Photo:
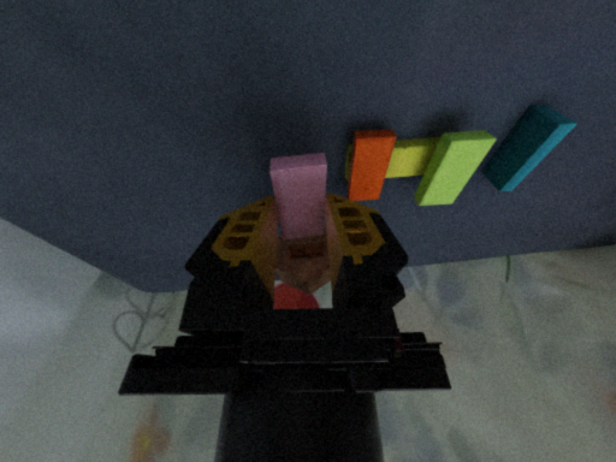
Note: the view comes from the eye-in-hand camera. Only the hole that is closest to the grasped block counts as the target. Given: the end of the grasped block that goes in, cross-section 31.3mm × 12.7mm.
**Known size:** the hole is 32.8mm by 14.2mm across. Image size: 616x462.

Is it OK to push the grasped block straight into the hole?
No. Turn the grasped block 5° clockwise, as seen from its back end. Then push it straight in.
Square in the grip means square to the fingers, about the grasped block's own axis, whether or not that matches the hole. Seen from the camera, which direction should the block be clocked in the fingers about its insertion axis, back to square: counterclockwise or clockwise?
clockwise
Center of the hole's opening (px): (305, 250)
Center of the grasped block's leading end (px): (303, 231)
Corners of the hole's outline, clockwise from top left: (287, 245), (323, 242), (325, 256), (287, 258)
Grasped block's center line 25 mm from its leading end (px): (301, 209)
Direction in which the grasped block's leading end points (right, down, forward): [0.03, 0.61, 0.79]
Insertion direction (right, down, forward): [0.05, 0.60, 0.80]
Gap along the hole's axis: 27 mm
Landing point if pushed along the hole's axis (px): (305, 250)
